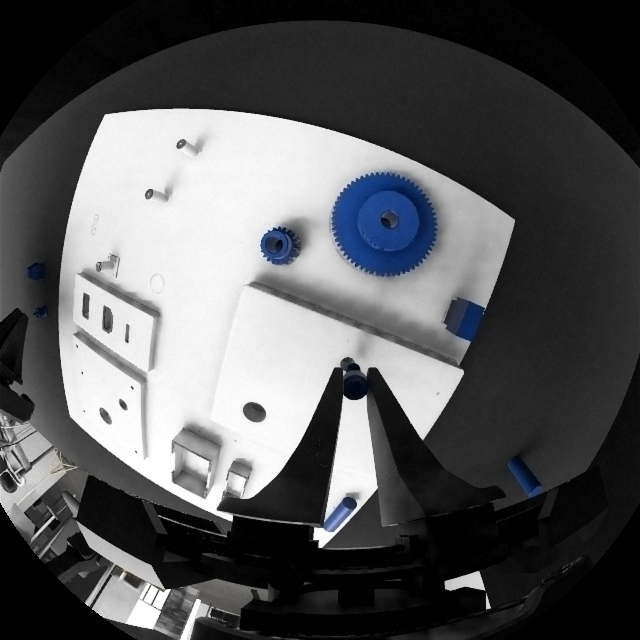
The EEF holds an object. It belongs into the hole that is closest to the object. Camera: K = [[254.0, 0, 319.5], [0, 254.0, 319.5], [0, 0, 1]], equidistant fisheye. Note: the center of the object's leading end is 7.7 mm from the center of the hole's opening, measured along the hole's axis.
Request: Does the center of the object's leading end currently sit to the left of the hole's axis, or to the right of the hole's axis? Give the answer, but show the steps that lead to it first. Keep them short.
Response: Leading end at [353, 369], hole at [347, 364]
Gap along the axis ≈ 7.7 mm
Pushed straight in, it lands at [352, 364]
Its miss has a component of 4.6 px right
Scale that way ≈ 1.68 px/mm
Offset = 4.6 / 1.68 = 2.7 mm
Answer: right
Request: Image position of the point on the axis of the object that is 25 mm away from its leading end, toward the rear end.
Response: [354, 385]
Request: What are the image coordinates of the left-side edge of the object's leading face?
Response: [345, 370]
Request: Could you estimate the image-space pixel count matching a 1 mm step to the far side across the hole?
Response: 1.5
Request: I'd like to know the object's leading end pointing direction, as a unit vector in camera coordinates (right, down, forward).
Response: [0.09, -0.12, 0.99]
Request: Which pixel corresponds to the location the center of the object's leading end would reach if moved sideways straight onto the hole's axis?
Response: [348, 369]
